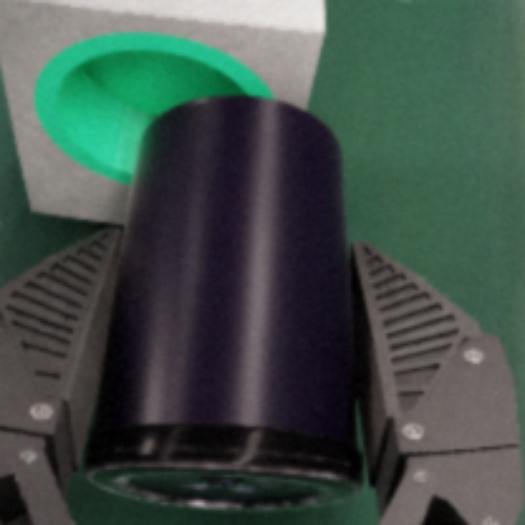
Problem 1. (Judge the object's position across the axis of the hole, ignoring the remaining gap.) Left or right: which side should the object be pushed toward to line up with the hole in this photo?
left

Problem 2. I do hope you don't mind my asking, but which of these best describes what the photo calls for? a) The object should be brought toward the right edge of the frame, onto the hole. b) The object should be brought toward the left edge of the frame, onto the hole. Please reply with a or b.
b

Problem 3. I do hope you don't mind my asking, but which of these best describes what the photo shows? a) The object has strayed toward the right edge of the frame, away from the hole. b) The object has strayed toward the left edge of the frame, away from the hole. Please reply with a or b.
a
